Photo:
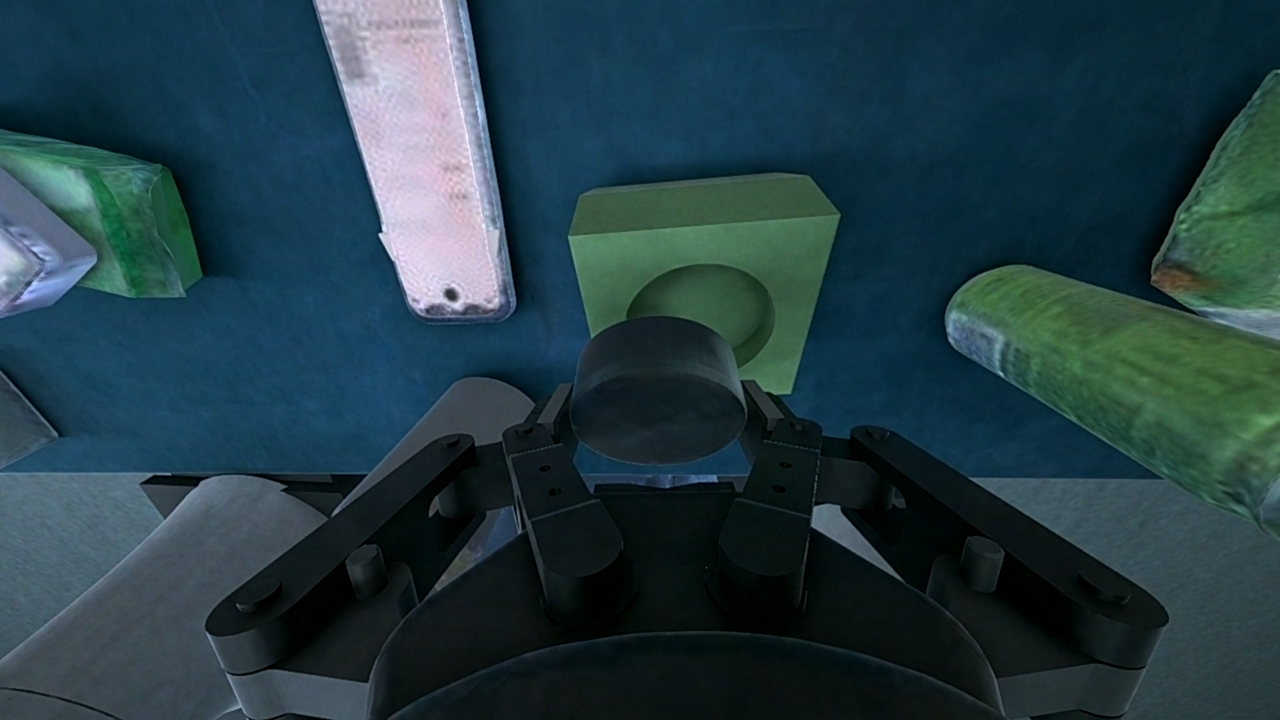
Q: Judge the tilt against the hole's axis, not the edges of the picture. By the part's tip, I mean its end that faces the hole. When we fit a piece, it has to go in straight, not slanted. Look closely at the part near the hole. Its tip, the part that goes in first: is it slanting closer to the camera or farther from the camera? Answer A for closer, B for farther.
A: A
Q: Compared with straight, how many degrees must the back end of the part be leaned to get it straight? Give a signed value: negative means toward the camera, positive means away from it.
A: -4.3°
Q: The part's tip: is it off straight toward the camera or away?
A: Toward, by 4.3°.
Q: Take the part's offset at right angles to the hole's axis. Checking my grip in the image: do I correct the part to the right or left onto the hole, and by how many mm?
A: Right, 19 mm
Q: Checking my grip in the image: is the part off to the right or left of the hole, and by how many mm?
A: Left, 19 mm
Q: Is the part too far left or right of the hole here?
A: left
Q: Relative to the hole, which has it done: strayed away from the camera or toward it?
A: toward
